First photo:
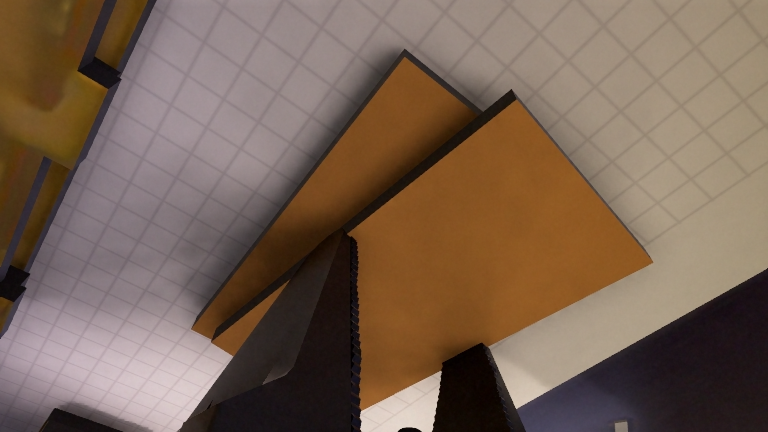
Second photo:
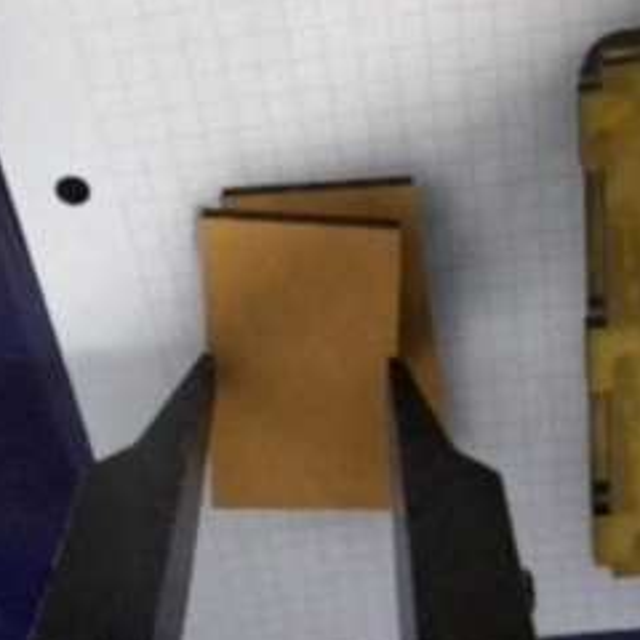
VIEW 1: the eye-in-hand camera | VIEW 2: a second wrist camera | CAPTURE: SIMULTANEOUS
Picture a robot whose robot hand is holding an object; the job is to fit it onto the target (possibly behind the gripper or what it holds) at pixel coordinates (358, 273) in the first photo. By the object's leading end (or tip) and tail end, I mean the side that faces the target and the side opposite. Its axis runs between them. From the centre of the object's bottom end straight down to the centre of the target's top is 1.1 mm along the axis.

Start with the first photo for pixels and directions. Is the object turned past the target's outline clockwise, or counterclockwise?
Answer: clockwise
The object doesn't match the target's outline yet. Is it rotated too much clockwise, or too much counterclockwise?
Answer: It's rotated too much clockwise.
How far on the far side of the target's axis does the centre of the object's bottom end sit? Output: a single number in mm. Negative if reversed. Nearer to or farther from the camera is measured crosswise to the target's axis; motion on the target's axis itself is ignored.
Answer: 2.0
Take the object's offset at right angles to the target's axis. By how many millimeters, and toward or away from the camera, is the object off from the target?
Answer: 2.0 mm away from the camera.
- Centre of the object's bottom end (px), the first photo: (405, 290)
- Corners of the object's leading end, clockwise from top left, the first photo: (203, 325), (516, 86), (643, 249), (340, 408)
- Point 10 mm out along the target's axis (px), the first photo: (353, 323)
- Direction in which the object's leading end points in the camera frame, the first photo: [0.02, -0.59, 0.80]
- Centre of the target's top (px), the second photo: (344, 344)
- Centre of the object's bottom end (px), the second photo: (304, 365)
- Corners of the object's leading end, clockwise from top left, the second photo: (203, 207), (411, 212), (390, 499), (213, 494)
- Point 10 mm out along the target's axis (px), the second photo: (345, 387)
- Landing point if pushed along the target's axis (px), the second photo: (304, 360)
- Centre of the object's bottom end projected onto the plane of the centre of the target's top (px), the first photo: (405, 285)
